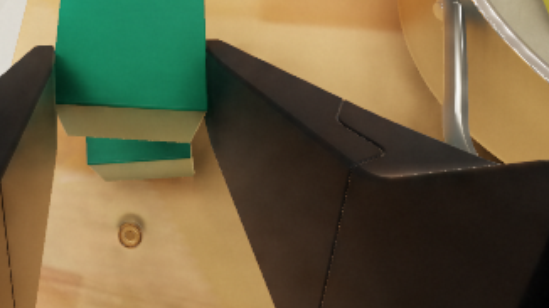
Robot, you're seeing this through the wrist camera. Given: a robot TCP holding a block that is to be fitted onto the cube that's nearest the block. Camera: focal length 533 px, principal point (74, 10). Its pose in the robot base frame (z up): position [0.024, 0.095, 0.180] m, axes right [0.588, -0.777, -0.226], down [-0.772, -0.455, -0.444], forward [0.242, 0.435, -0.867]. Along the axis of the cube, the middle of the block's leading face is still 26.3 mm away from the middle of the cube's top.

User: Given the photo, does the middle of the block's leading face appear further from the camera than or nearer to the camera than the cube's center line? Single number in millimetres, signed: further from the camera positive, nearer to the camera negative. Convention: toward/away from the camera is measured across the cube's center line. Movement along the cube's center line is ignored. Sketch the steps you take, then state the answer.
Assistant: Lower end at (129, 80), cube at (134, 110)
Gap along the axis ≈ 26.3 mm
Pushed straight on, it lands at (142, 110)
Its miss has a component of 3.3 px nearer to the camera
Scale that way ≈ 3.39 px/mm
Offset = 3.3 / 3.39 = 1.0 mm
Answer: -1.0

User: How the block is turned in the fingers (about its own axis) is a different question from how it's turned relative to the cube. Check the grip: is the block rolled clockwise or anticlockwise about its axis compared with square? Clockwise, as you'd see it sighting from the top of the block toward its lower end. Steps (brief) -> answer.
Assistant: Across its lower end, its midline runs from (70, 77) to (190, 82)
Square in the fingers, that would run from (70, 83) to (190, 76)
So it's rolled about 7° clockwise
Answer: clockwise

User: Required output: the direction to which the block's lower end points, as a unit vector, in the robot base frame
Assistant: [-0.06, 0.12, -0.99]

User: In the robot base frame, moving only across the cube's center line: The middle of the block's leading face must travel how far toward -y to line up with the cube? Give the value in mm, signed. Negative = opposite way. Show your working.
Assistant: Move to the right ≈ -2.1 mm, along [0.84, -0.55, 0.00]
Move further from the camera ≈ 1.0 mm, along [0.55, 0.84, 0.00]
y: -2.1 × -0.55 + 1.0 × 0.84 = 2.0 mm
Answer: -2.0

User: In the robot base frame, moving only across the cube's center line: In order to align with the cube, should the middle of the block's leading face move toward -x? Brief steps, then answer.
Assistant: Move to the right ≈ -2.1 mm, along [0.84, -0.55, 0.00]
Move further from the camera ≈ 1.0 mm, along [0.55, 0.84, 0.00]
x: -2.1 × 0.84 + 1.0 × 0.55 = -1.2 mm
Answer: yes

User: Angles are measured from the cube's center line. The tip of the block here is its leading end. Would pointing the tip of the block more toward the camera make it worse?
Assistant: No

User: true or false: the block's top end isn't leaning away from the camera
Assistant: true

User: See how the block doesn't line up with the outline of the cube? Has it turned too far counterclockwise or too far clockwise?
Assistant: clockwise

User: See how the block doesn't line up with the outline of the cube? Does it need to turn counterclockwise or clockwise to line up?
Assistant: counterclockwise

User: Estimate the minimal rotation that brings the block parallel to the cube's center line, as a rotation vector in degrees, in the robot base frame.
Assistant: [-7, -3, 0]

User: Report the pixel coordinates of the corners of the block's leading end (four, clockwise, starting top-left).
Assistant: (75, 23), (189, 27), (191, 143), (65, 136)

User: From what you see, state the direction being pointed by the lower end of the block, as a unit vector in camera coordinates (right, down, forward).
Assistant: [0.09, 0.43, 0.90]

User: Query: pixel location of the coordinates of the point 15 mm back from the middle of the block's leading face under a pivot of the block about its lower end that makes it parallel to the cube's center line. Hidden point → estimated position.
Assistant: (120, 57)
